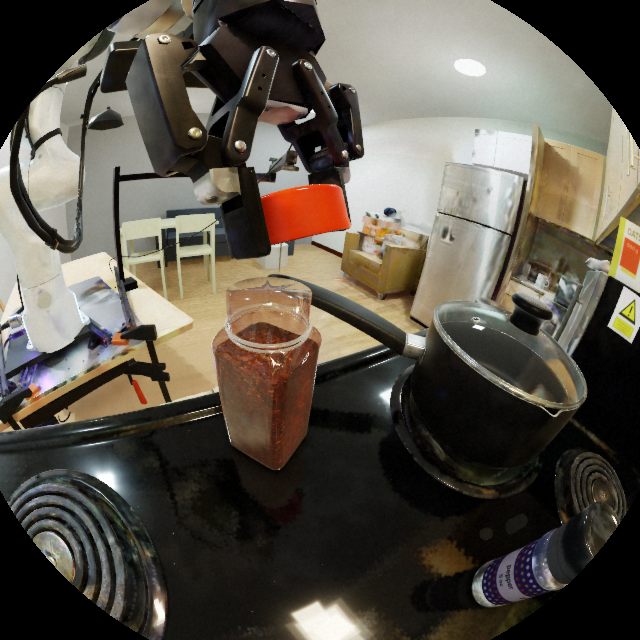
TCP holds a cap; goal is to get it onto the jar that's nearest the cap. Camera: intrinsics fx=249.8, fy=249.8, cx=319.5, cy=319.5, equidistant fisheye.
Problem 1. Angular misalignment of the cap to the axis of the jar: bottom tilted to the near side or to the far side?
Near side
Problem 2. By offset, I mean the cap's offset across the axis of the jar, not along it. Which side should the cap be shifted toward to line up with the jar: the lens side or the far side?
the far side
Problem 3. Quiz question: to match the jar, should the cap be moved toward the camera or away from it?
Away from it
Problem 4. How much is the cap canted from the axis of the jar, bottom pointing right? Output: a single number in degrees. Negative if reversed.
18
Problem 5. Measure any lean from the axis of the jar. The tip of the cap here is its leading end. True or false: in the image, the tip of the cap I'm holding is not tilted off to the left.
True
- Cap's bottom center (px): (297, 239)
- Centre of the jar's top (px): (269, 290)
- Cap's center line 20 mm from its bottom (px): (288, 202)
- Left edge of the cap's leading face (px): (244, 253)
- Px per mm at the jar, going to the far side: 0.7
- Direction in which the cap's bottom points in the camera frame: [0.22, 0.92, 0.32]
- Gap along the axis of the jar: 32.4 mm
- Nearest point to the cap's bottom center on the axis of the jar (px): (272, 235)
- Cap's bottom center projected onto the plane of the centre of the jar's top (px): (292, 296)
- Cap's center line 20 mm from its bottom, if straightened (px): (301, 200)
